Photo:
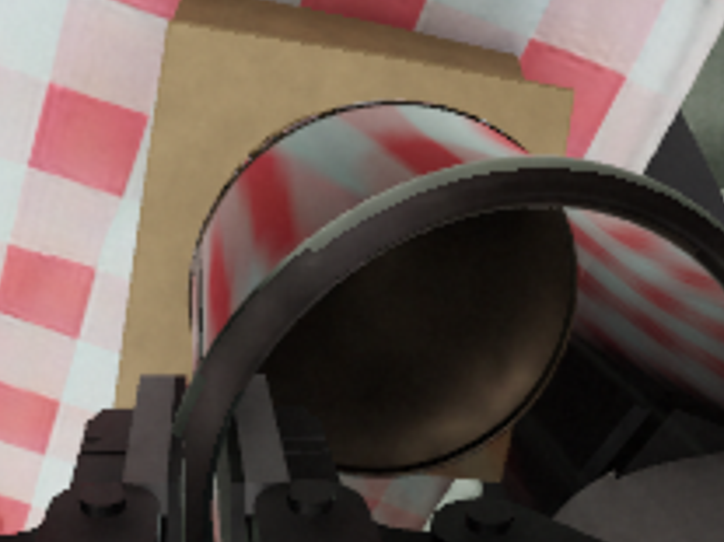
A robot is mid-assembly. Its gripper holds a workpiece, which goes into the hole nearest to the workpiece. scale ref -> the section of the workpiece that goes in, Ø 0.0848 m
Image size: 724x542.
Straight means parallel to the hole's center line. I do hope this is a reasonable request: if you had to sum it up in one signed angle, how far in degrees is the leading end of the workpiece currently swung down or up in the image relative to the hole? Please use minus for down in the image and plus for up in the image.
+7°
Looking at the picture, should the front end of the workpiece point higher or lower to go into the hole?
lower
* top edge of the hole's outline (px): (356,105)
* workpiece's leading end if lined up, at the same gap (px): (422,314)
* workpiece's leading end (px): (387,293)
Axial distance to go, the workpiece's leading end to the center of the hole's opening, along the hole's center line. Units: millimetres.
Unclear from nearly end-on: roughly 77 to 110 mm. A look from the side would settle it.
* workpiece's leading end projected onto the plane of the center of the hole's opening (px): (328,239)
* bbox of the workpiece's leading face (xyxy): [188, 100, 574, 471]
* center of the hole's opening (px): (354,254)
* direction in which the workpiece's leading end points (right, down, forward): [-0.02, -0.26, 0.97]
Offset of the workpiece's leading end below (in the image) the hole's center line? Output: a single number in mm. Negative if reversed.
-4.7
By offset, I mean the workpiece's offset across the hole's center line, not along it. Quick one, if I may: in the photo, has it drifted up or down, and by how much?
Up, 4.7 mm
